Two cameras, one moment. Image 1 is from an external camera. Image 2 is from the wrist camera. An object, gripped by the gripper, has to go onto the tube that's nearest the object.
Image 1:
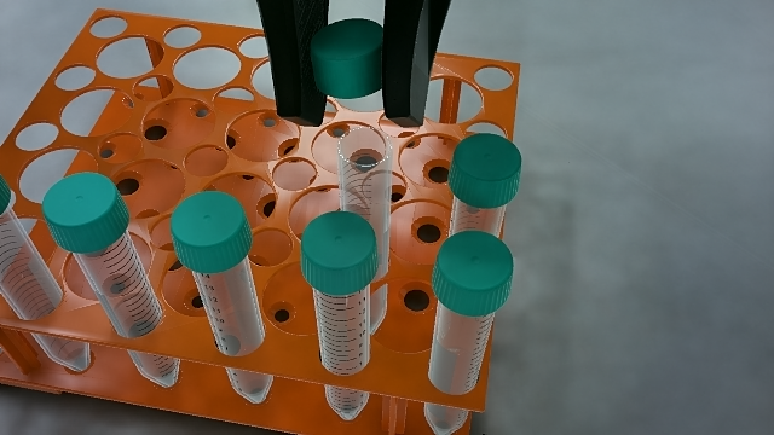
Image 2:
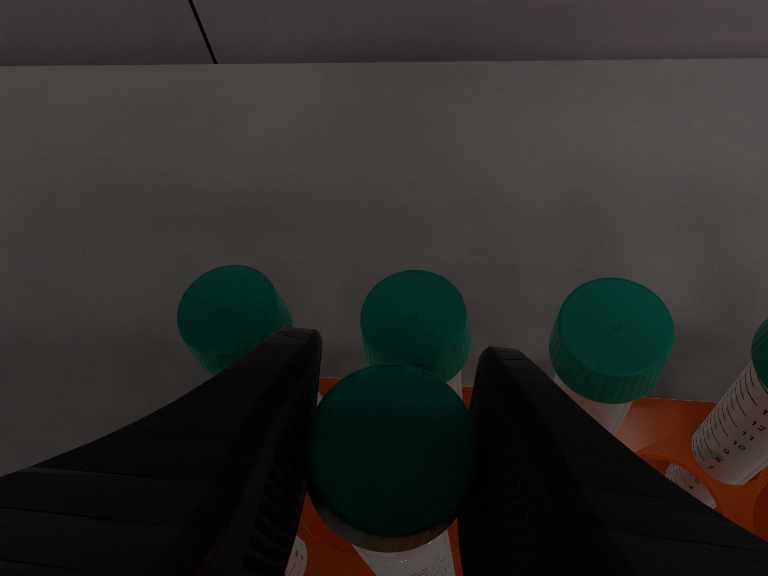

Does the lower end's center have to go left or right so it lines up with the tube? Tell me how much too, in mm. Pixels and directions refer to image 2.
Left, 2.5 mm
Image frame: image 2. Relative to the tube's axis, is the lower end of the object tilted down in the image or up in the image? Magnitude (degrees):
Up, 5°
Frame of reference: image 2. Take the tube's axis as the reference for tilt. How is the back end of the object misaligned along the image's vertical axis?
Tilted down
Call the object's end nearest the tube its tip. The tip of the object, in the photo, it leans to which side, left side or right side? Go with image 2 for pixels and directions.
left
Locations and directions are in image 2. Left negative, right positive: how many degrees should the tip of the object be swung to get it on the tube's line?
9°
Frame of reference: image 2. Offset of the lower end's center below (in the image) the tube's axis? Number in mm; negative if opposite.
0.4
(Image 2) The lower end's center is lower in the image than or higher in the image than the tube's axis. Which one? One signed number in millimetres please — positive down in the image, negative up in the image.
0.4
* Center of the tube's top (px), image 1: (365, 146)
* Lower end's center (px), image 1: (355, 74)
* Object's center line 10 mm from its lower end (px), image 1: (348, 42)
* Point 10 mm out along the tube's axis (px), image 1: (364, 121)
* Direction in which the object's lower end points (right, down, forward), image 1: [0.14, 0.69, 0.71]
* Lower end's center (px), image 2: (388, 463)
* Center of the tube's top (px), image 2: (391, 510)
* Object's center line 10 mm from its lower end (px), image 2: (392, 446)
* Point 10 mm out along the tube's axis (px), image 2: (384, 494)
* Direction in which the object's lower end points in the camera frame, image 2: [-0.04, 0.42, 0.91]
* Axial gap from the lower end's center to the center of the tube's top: 26.9 mm
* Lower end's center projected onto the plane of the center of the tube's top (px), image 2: (407, 511)
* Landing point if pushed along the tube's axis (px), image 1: (356, 145)
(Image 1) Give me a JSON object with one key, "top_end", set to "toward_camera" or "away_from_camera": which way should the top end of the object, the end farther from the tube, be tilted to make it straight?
{"top_end": "toward_camera"}
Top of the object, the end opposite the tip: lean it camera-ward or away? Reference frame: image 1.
Camera-ward
